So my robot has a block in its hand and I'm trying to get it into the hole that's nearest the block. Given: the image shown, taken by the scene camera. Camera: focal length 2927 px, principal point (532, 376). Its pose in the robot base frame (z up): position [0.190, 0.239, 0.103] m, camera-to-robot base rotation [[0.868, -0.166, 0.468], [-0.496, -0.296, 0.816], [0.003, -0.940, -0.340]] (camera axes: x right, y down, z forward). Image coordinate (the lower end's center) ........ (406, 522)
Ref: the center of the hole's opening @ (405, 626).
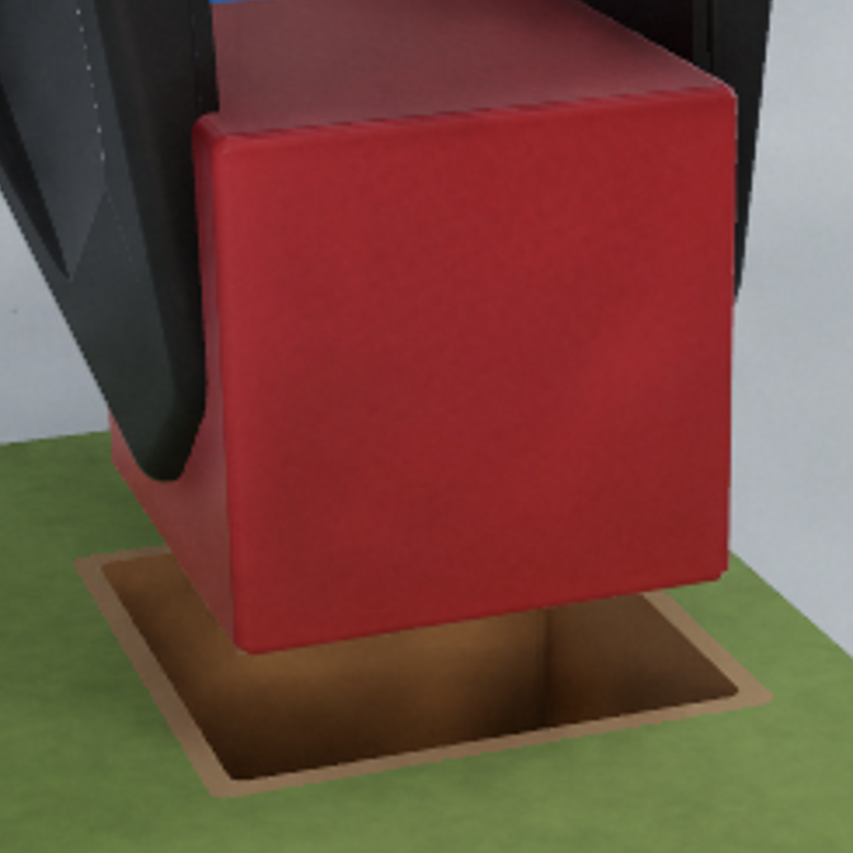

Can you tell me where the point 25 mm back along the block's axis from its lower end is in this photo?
(398, 108)

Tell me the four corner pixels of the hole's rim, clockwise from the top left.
(97, 563), (544, 499), (745, 694), (232, 783)

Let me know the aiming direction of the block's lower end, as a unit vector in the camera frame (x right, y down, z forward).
[0.00, 0.94, 0.34]

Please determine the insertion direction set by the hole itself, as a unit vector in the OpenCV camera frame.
[0.00, 0.94, 0.34]

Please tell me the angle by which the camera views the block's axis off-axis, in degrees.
67 degrees

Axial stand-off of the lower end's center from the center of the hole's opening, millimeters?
6.4 mm

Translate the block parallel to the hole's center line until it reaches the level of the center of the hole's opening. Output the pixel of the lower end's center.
(407, 621)

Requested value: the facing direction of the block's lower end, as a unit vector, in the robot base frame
[0.01, 0.00, -1.00]

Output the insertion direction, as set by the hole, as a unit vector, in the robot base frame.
[0.00, 0.00, -1.00]

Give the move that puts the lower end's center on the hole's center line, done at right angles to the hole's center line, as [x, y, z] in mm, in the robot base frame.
[-0.4, -0.5, 0.0]

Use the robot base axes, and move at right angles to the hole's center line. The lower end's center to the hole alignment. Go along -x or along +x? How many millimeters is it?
-x, 0.4 mm

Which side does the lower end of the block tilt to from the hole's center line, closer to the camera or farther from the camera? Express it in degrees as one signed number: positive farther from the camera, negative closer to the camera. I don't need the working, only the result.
0

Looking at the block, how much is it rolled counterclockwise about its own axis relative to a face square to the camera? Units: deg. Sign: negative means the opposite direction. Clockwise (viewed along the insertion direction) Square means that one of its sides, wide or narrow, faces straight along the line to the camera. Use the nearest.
18
